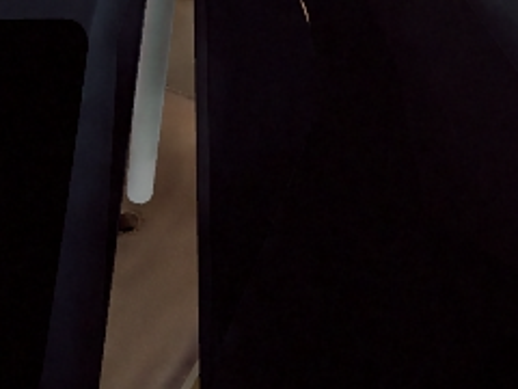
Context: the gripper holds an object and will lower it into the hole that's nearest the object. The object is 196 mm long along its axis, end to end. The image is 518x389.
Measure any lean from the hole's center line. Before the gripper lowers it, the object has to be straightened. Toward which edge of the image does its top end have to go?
Left

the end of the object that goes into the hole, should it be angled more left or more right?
right

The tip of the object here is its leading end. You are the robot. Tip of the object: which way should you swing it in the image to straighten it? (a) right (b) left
a

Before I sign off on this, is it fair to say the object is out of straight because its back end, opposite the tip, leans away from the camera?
No

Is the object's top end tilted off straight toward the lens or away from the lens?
Toward the lens, 12 degrees.

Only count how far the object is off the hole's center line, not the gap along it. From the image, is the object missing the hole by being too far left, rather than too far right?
No

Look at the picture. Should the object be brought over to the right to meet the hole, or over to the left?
left

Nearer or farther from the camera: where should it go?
nearer

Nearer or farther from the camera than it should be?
farther

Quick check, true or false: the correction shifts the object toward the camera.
True
